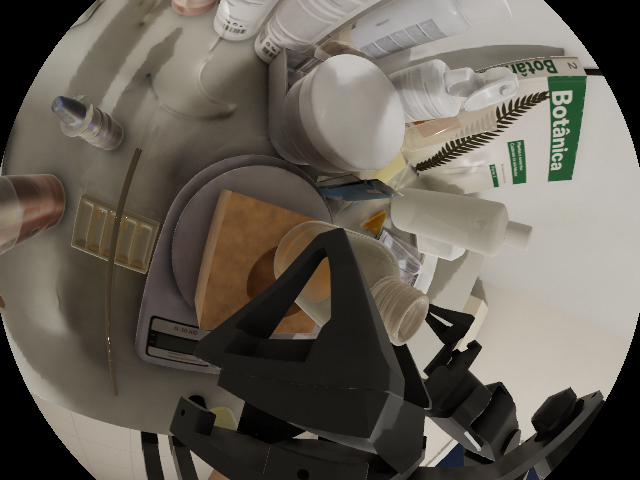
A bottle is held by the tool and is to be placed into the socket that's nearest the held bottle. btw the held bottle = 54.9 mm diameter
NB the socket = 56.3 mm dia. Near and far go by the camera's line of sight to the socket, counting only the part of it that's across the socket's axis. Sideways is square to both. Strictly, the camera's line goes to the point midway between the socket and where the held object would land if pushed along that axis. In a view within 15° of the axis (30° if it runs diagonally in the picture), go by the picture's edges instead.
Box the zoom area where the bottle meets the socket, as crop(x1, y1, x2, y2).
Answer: crop(190, 90, 460, 360)
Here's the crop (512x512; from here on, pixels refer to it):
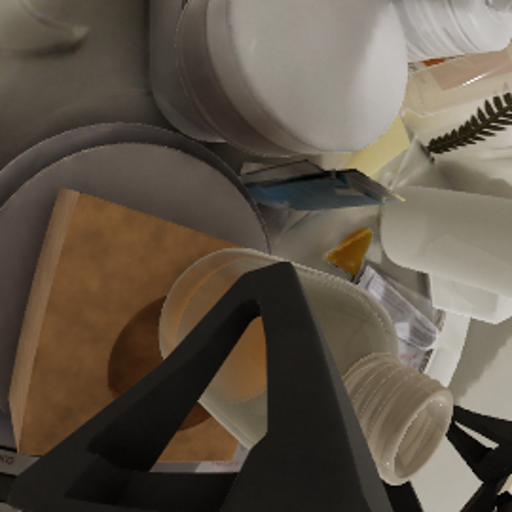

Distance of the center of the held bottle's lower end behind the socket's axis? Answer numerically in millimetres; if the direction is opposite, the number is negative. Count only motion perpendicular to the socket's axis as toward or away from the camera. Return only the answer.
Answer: 0.8
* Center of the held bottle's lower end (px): (225, 320)
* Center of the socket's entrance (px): (182, 366)
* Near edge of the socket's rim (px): (125, 325)
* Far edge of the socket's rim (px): (229, 398)
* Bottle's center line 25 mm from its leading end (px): (265, 345)
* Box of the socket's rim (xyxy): [107, 291, 247, 432]
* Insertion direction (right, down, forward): [-0.54, -0.24, 0.81]
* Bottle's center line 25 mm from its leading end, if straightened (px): (265, 345)
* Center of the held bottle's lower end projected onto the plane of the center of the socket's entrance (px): (221, 318)
